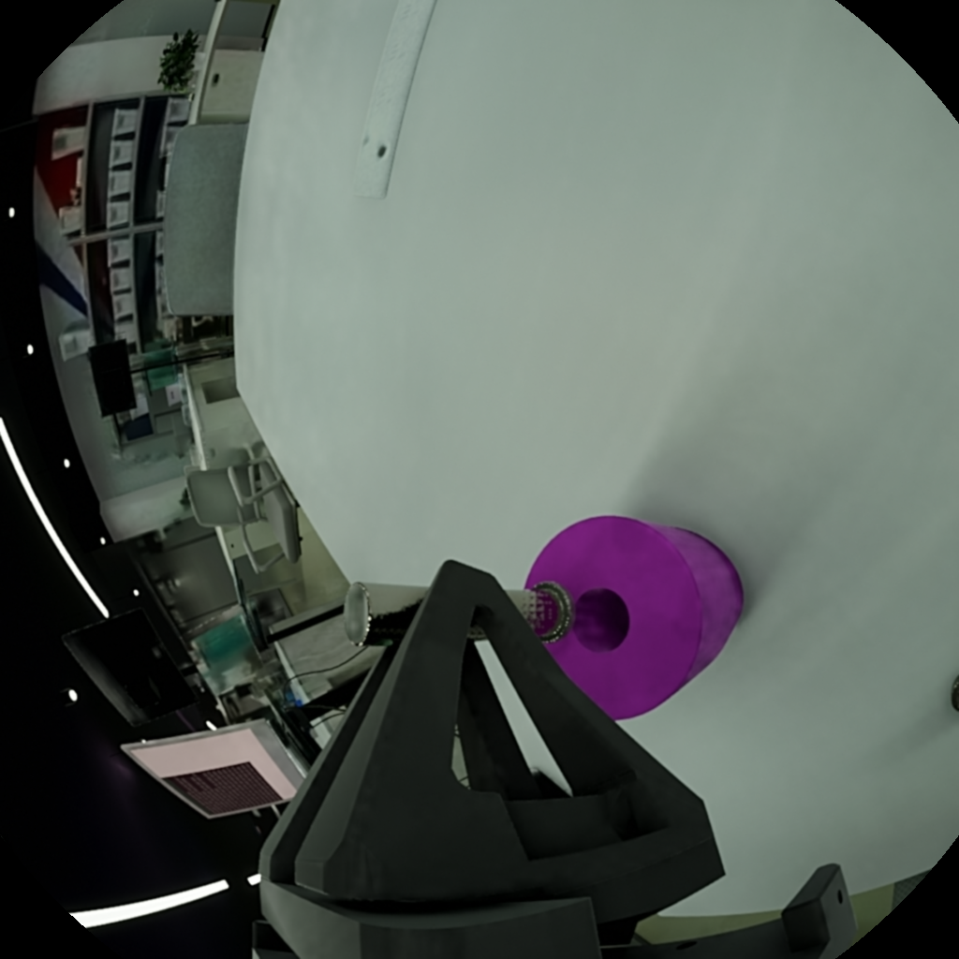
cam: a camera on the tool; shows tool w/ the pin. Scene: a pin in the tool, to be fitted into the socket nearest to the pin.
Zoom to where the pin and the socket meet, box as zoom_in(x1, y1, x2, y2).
zoom_in(310, 460, 710, 860)
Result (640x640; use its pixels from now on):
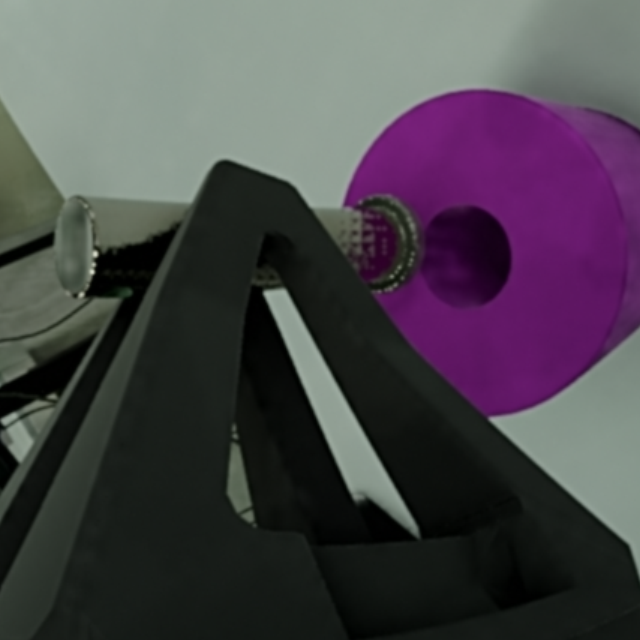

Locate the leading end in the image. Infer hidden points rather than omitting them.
(386, 243)

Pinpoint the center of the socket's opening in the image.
(463, 257)

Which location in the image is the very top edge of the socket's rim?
(455, 205)

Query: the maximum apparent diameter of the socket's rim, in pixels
105 px

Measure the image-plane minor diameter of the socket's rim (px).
92 px

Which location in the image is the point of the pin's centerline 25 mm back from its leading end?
(291, 248)

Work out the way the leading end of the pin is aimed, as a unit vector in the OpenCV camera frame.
[0.76, 0.19, 0.62]

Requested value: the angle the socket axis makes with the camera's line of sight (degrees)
30.1°

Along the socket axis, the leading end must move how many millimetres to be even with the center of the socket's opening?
17.6 mm

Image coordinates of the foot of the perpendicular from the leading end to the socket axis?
(417, 266)

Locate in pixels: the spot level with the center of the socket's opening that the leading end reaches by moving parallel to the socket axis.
(434, 237)

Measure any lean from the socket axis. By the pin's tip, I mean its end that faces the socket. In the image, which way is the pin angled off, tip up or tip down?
Tip down

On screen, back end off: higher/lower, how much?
Higher, 2.7°

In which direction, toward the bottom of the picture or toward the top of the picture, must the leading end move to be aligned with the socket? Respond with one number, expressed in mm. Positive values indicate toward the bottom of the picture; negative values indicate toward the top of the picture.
+5.4

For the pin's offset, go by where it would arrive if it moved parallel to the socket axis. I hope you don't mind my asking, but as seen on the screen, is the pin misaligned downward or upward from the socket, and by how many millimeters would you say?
Upward, 5.4 mm

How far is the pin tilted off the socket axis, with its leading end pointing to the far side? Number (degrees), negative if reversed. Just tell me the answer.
-3.1

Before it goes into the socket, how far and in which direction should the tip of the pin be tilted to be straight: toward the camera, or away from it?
3.1° away from the camera

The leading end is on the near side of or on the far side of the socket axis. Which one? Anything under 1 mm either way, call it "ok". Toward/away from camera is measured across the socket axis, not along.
Far side

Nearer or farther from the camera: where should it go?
nearer
